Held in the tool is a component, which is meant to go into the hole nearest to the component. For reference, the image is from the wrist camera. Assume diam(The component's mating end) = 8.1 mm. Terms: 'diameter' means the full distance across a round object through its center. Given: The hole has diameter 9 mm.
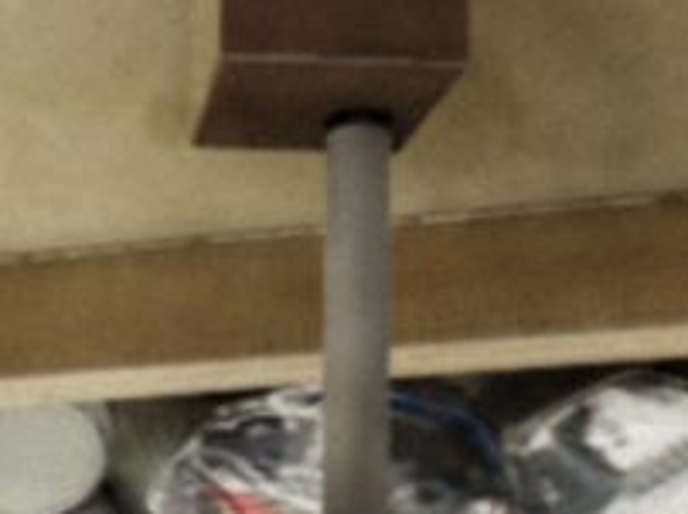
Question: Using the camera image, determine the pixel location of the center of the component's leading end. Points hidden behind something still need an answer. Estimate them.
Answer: (358, 128)
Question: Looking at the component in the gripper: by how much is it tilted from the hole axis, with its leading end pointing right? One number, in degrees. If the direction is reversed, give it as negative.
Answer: 1
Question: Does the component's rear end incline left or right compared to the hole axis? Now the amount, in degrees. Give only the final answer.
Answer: Left, 1 degree
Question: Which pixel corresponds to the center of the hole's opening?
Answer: (358, 120)
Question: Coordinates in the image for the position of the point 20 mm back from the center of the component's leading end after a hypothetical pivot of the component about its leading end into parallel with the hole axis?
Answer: (359, 279)
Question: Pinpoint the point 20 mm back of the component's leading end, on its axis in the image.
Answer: (357, 276)
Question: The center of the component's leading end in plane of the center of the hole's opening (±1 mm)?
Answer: Yes
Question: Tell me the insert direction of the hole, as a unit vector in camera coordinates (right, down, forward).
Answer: [0.02, -0.99, 0.12]
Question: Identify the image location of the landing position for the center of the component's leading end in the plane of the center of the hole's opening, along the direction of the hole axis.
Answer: (358, 121)
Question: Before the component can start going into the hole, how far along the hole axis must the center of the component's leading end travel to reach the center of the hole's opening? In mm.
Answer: 1 mm
